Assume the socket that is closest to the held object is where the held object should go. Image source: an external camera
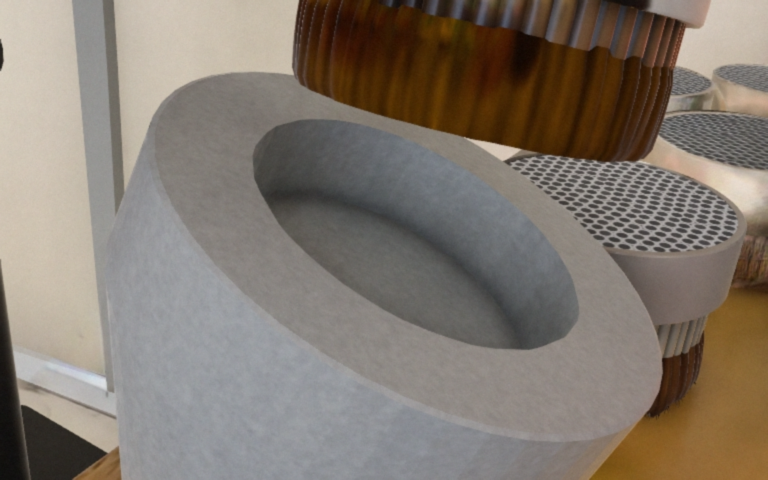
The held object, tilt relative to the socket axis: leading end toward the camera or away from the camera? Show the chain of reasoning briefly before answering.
If it were straight, the held object would be seen about 72° from end-on
It's seen about 84° from end-on
Its tail end leans 84 - 72 = 12° away from the camera, so its leading end points toward the camera
Final answer: toward
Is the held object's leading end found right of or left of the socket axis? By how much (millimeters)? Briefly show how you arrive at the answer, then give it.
Leading end at (467, 114), socket at (422, 221)
Gap along the axis ≈ 28.4 mm
Pushed straight in, it lands at (407, 219)
Its miss has a component of 14.1 px left
Scale that way ≈ 4.41 px/mm
Offset = 14.1 / 4.41 = 3.2 mm
Final answer: 3.2 mm left
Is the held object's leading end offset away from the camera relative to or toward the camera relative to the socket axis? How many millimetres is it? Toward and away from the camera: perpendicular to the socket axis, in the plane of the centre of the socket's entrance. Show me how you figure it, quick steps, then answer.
Leading end at (467, 114), socket at (422, 221)
Gap along the axis ≈ 28.4 mm
Pushed straight in, it lands at (407, 219)
Its miss has a component of 5.8 px toward the camera
Scale that way ≈ 1.95 px/mm
Offset = 5.8 / 1.95 = 3.0 mm
Final answer: 3.0 mm toward
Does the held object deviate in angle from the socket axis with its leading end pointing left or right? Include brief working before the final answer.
Leading end at (467, 114)
20 mm back along its center line: (491, 17)
If it were straight, that would be at (515, 30)
The difference has a component of 28.2 px left
At about 4.97 px/mm, that's 28.2 / 4.97 = 5.7 mm
Its tail end leans asin(5.7 / 20) = 17° that way, so its leading end points right
Final answer: right
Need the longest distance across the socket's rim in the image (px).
366
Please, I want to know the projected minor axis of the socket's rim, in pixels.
161
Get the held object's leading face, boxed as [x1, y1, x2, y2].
[293, 73, 648, 163]
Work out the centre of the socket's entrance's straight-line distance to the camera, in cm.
19.9 cm
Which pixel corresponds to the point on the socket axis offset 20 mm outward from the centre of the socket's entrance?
(464, 149)
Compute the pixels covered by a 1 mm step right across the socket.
4.4
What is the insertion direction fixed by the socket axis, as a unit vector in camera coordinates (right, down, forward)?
[-0.43, 0.77, 0.47]
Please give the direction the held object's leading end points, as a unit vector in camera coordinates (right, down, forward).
[-0.21, 0.94, 0.27]
